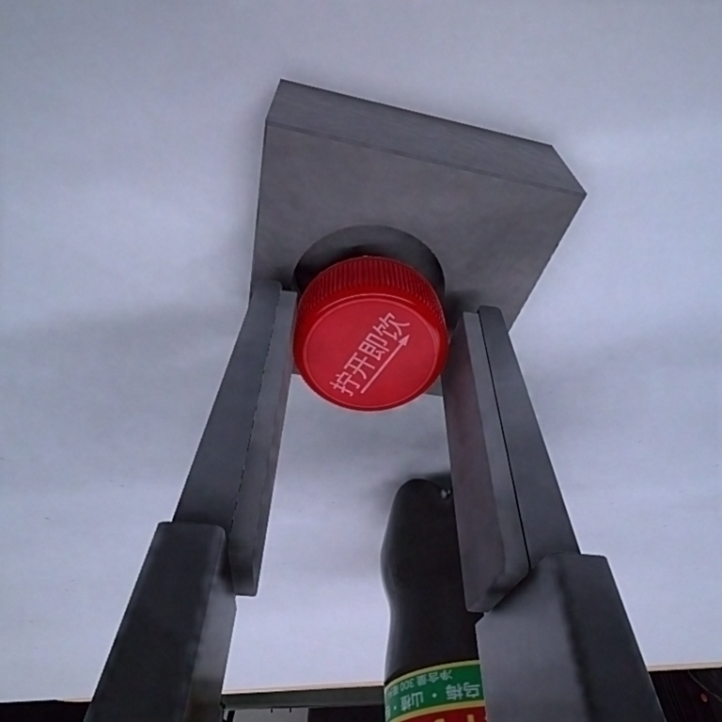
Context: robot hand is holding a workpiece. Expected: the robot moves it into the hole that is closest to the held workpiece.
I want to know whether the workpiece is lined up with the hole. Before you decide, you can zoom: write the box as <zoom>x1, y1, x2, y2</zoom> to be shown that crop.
<zoom>250, 190, 560, 500</zoom>
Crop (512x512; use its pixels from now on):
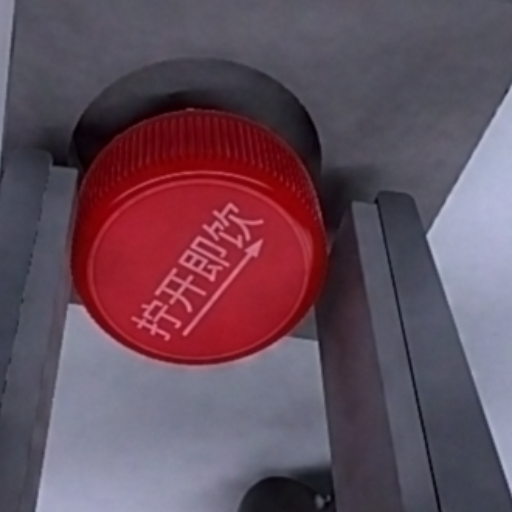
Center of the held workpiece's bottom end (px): (196, 218)
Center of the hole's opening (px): (194, 171)
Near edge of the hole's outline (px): (191, 57)
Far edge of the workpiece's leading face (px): (199, 312)
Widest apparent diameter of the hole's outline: 254 px
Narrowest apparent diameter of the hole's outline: 206 px
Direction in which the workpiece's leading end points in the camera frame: [-0.01, -0.58, 0.81]
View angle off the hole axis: 36°
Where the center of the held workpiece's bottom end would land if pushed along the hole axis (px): (195, 199)
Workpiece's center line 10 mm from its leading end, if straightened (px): (197, 273)

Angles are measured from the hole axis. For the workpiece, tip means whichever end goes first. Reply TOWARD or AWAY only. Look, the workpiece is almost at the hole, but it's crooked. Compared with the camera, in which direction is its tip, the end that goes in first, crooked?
AWAY

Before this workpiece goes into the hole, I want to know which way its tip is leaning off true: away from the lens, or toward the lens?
Away from the lens

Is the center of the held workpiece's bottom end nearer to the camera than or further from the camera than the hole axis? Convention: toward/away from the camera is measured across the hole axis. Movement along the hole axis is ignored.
Further
